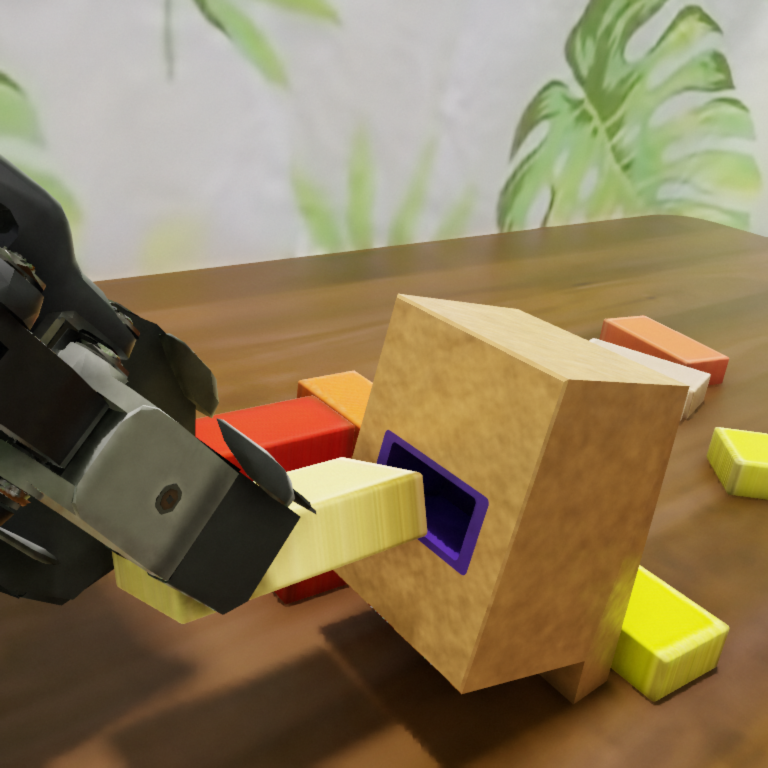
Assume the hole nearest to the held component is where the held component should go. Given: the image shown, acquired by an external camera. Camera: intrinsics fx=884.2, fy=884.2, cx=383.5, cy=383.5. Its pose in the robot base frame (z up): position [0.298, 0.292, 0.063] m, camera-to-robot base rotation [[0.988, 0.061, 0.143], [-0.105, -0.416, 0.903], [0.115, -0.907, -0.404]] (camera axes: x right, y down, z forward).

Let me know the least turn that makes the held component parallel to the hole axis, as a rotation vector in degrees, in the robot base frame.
[-6, 9, -3]

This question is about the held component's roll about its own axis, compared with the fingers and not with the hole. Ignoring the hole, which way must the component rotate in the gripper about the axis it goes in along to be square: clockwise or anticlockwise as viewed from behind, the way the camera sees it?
clockwise

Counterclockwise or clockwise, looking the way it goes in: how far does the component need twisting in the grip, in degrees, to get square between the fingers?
clockwise, 3 degrees

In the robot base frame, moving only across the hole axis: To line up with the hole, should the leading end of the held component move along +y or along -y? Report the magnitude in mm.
-y, 6 mm

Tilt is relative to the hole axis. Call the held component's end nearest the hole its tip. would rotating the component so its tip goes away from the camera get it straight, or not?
yes

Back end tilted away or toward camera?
away

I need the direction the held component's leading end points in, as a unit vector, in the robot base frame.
[0.84, 0.55, -0.01]

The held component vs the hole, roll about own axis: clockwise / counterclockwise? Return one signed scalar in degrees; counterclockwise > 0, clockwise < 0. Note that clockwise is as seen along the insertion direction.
+19

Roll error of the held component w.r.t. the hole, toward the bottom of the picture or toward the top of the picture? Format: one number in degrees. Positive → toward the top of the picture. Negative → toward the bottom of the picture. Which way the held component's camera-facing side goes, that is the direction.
+19

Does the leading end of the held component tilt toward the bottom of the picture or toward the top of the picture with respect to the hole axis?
up

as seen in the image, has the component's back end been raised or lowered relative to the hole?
it's been lowered.

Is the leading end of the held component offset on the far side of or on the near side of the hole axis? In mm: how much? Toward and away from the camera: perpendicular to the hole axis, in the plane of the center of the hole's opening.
far side, 7 mm

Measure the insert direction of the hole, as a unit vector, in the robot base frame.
[0.85, 0.48, -0.20]

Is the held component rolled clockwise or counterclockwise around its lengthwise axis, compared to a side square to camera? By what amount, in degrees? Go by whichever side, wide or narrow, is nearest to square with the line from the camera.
clockwise, 19°
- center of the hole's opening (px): (423, 498)
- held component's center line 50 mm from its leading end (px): (188, 555)
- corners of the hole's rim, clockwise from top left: (393, 440), (476, 499), (456, 562), (376, 497)
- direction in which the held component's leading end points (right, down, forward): [0.77, -0.16, 0.62]
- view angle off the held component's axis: 54°
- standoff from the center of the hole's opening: 6 mm
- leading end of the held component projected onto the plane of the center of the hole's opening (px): (403, 492)
